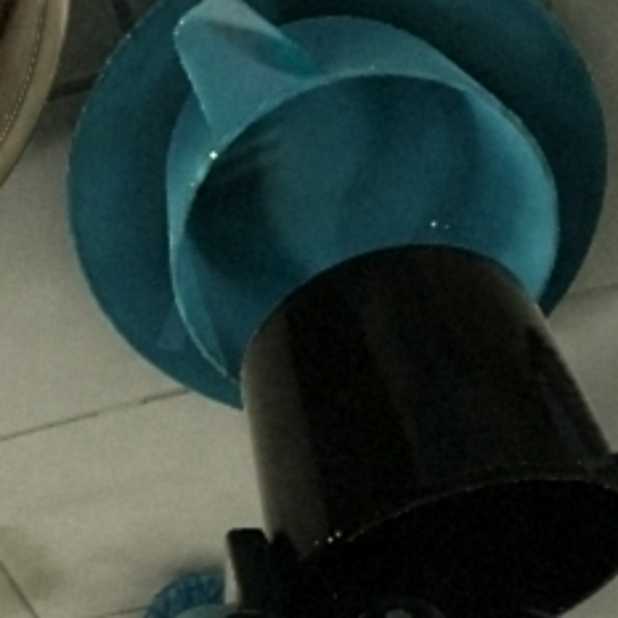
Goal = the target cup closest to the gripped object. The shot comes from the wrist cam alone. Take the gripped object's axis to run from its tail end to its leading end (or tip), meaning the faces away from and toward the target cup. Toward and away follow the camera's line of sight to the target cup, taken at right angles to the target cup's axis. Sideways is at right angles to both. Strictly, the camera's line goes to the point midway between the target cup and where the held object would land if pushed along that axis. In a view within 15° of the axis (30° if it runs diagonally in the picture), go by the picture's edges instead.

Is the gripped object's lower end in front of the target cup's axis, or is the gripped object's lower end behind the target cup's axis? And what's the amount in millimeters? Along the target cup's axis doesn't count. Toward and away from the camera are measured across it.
Behind, 15 mm
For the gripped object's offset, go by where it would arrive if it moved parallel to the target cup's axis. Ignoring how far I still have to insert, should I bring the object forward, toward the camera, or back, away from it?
I should bring it forward.
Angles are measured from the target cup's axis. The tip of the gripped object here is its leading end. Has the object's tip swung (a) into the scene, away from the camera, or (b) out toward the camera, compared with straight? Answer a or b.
b
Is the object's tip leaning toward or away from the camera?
It's leaning toward the camera.
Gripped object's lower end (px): (388, 351)
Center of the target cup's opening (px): (375, 260)
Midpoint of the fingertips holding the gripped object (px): (275, 574)
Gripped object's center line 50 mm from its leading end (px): (451, 539)
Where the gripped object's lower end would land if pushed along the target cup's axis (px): (373, 314)
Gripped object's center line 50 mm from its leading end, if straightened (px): (451, 515)
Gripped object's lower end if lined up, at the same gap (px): (391, 295)
